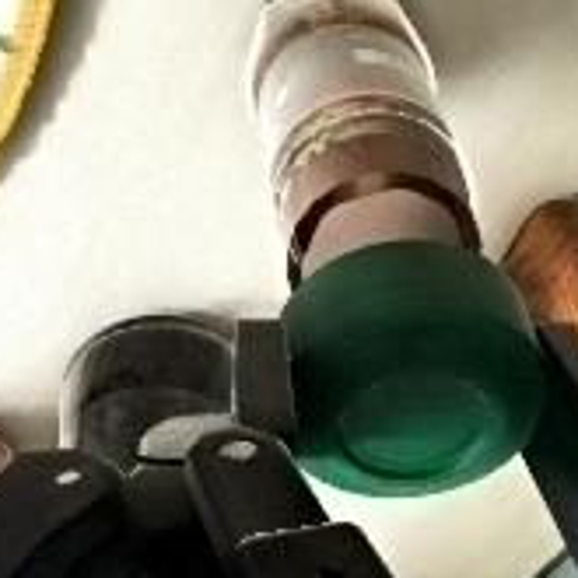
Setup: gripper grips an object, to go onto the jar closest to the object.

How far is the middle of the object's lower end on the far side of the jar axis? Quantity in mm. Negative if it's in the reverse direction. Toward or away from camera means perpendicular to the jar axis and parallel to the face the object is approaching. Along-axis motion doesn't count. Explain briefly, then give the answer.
Leading end at x=401, y=338, jar at x=384, y=263
Gap along the axis ≈ 26.2 mm
Pushed straight on, it lands at x=380, y=253
Its miss has a component of 10.0 px toward the camera
Scale that way ≈ 4.78 px/mm
Offset = 10.0 / 4.78 = 2.1 mm
=> -2.1
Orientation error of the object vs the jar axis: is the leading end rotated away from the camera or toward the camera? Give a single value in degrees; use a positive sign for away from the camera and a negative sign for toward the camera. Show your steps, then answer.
Leading end at x=401, y=338
10 mm back along its center line: x=408, y=384
If it were straight, that would be at x=410, y=376
The difference has a component of 7.1 px away from the camera
At about 5.21 px/mm, that's 7.1 / 5.21 = 1.4 mm
Its rear end leans asin(1.4 / 10) = 8° that way, so its leading end points toward the camera
=> -8
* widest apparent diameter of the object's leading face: 255 px
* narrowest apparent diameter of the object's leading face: 184 px
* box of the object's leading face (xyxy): [273, 238, 527, 424]
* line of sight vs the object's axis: 44°
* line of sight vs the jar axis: 32°
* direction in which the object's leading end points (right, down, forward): [-0.02, -0.65, 0.76]
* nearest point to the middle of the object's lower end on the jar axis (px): x=405, y=348
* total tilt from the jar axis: 9°
